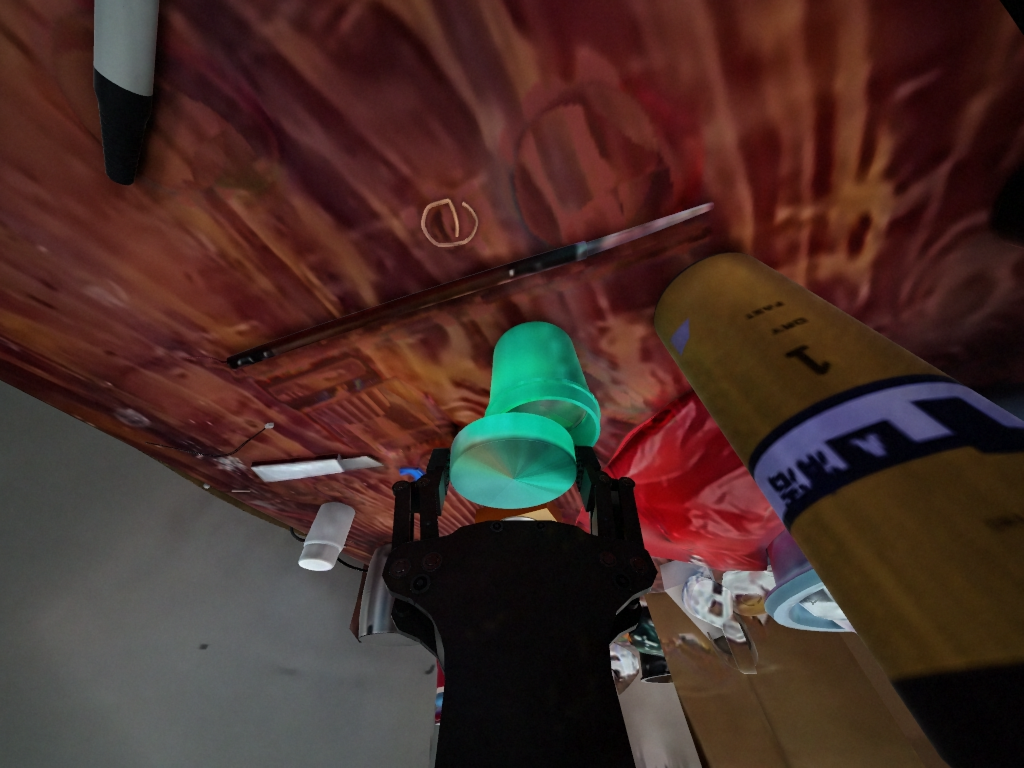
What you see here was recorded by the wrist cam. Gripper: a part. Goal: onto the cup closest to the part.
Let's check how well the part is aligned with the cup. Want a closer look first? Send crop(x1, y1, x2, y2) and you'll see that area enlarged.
crop(350, 280, 670, 600)
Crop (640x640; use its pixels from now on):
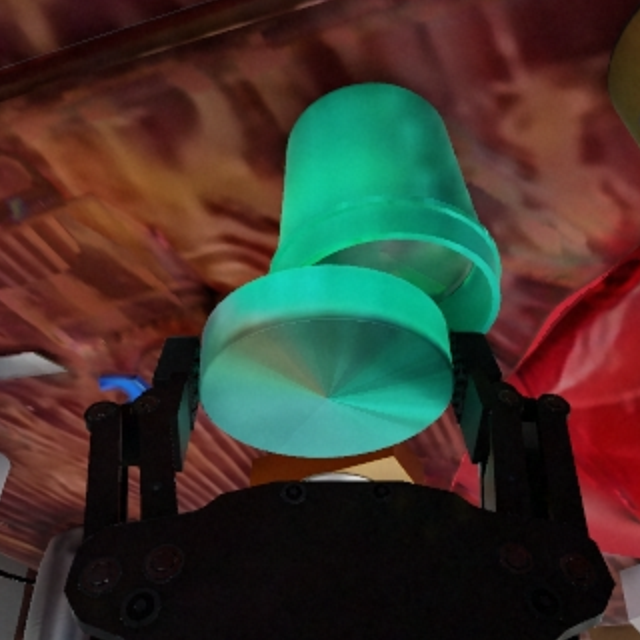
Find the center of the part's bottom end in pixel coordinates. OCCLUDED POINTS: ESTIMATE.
(325, 347)
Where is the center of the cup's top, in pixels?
(387, 313)
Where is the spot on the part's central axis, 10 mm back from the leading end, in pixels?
(326, 379)
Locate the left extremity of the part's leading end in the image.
(204, 356)
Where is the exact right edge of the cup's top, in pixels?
(501, 304)
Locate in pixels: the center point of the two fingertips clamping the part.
(325, 351)
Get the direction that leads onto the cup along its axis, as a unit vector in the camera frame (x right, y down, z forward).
[-0.03, -0.67, 0.75]
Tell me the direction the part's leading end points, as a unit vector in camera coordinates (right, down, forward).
[-0.03, -0.67, 0.74]
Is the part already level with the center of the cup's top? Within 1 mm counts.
No
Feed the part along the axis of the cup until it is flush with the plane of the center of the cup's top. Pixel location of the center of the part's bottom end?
(324, 337)
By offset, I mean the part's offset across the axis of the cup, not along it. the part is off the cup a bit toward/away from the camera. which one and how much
away, 8 mm
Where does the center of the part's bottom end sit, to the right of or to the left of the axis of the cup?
Left
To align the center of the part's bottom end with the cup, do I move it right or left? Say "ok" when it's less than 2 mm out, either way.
Right
